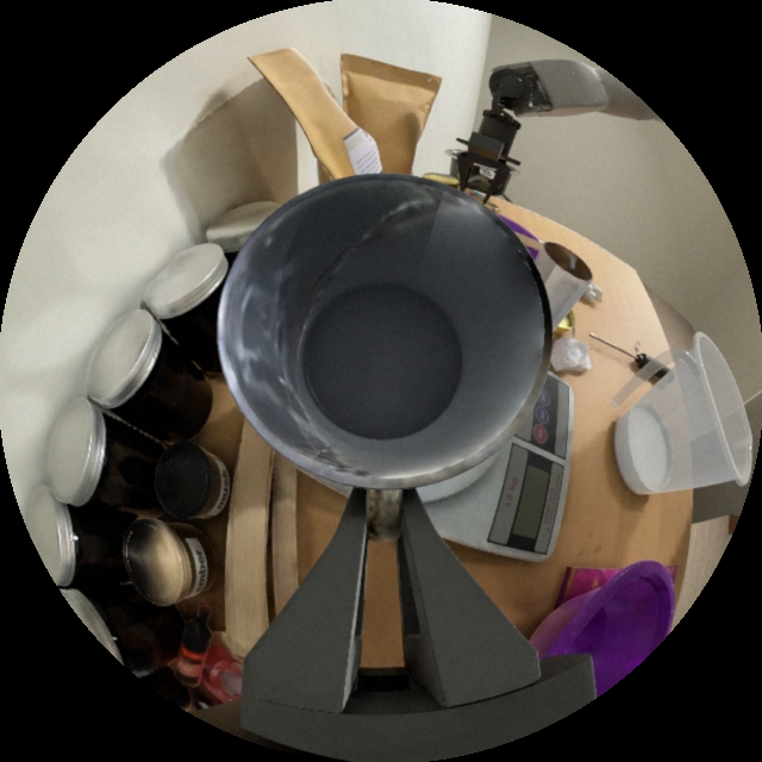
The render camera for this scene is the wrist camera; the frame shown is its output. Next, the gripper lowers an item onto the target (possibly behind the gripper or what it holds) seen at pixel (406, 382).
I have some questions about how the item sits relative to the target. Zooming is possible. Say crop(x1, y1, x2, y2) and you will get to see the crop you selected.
crop(220, 40, 690, 510)
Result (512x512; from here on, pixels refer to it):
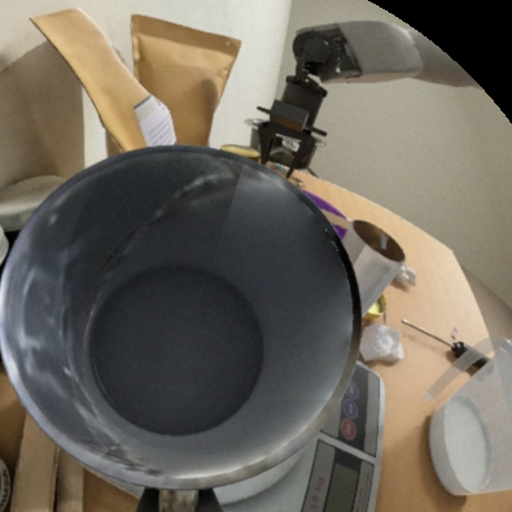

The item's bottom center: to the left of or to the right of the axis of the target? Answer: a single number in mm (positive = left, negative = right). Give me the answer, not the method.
17

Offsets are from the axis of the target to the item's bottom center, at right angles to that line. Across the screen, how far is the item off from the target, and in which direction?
17 mm to the left

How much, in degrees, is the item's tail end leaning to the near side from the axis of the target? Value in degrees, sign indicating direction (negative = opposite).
22

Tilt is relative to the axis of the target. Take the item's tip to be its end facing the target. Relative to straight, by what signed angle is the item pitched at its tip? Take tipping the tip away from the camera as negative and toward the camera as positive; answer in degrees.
-22°
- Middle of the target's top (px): (202, 373)
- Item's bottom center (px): (176, 347)
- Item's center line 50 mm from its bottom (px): (179, 319)
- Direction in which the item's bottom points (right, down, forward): [-0.01, 0.11, 0.99]
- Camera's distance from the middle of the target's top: 17.6 cm
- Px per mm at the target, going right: 1.6
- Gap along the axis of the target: 27 mm
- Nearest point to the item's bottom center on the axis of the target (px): (208, 348)
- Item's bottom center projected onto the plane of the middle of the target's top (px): (174, 371)
